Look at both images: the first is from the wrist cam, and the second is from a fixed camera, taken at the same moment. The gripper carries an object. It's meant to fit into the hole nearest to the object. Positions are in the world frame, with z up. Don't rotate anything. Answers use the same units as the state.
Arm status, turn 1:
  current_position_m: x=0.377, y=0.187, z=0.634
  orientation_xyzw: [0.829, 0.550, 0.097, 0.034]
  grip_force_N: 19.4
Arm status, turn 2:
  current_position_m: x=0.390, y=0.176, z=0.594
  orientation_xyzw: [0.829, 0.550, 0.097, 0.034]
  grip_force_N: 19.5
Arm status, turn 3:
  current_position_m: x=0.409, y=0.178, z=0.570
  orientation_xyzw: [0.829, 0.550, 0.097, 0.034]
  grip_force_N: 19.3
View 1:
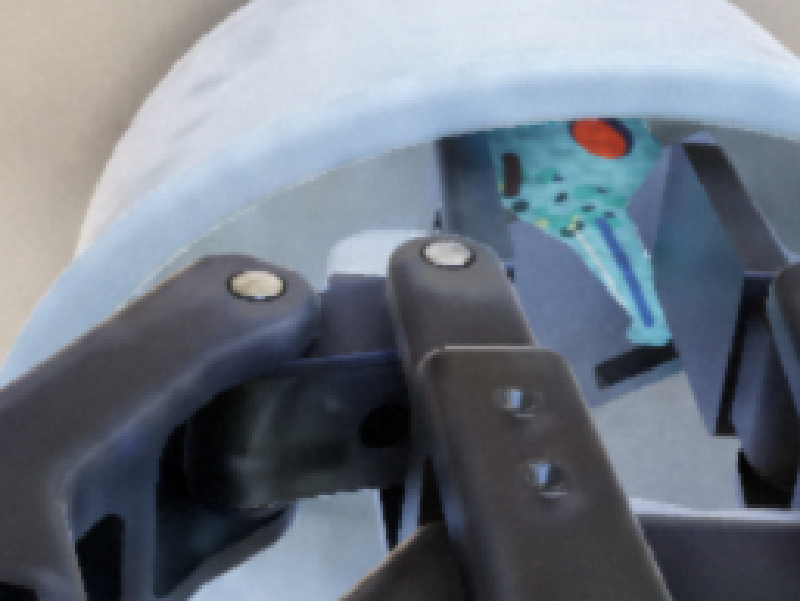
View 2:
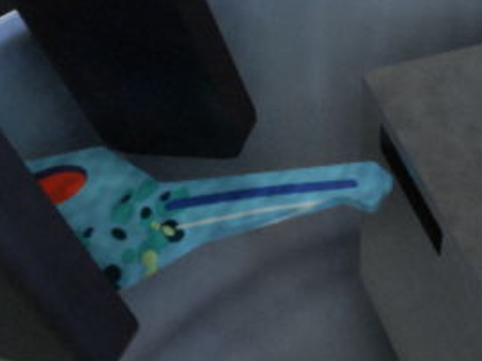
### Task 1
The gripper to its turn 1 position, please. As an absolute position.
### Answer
x=0.377, y=0.187, z=0.634
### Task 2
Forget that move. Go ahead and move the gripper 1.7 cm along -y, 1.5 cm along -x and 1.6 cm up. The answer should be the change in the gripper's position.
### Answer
x=-0.015, y=-0.017, z=0.016
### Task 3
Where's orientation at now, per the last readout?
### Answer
[0.829, 0.550, 0.097, 0.034]
